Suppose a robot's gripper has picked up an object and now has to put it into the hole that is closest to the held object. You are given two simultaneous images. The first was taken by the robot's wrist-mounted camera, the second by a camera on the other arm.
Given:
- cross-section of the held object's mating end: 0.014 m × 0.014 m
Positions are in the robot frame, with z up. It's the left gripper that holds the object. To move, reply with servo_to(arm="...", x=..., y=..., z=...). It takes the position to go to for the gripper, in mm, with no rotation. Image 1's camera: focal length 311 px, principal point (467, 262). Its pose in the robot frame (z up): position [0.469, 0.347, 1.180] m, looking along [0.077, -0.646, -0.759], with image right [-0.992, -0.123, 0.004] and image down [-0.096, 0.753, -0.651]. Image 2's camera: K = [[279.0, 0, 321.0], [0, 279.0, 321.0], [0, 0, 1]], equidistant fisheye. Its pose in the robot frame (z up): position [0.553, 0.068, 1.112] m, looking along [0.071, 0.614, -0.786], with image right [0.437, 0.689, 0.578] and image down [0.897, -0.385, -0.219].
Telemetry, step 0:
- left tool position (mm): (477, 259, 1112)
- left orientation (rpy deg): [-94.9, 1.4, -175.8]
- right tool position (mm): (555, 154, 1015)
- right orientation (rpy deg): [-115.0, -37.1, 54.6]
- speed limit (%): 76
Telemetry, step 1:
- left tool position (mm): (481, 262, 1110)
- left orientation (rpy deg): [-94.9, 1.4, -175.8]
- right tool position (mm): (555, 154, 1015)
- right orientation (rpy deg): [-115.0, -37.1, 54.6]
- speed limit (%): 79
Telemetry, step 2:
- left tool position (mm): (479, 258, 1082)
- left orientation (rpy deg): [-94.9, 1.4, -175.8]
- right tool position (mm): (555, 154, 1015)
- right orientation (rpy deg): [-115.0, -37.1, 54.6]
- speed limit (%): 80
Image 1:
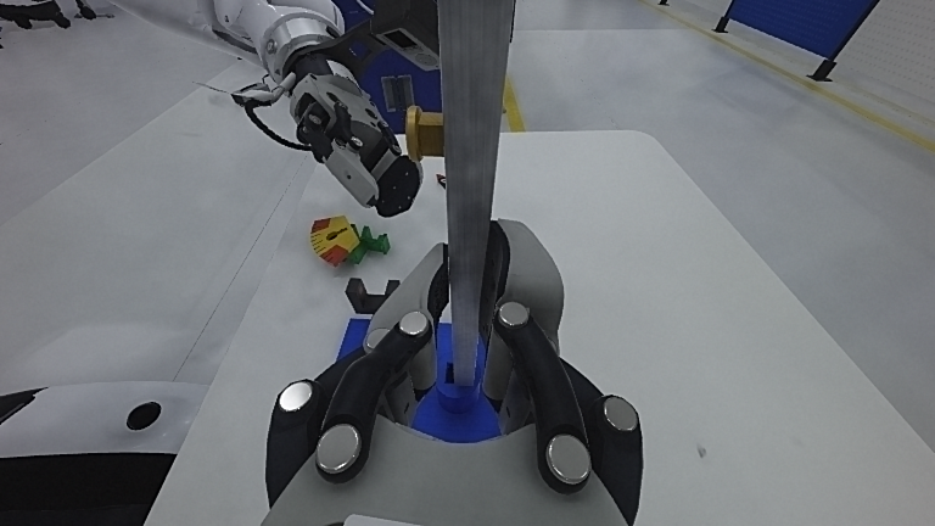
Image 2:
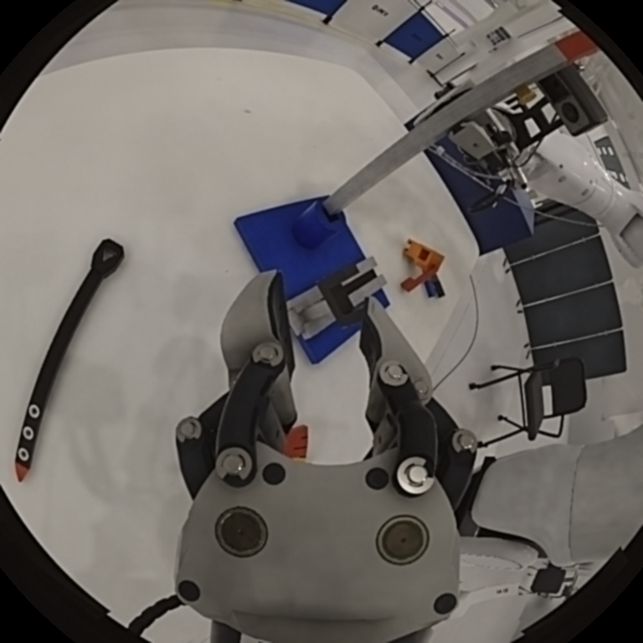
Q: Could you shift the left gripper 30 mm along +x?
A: servo_to(arm="left", x=509, y=258, z=1082)

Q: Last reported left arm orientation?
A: [-94.9, 1.4, -175.8]
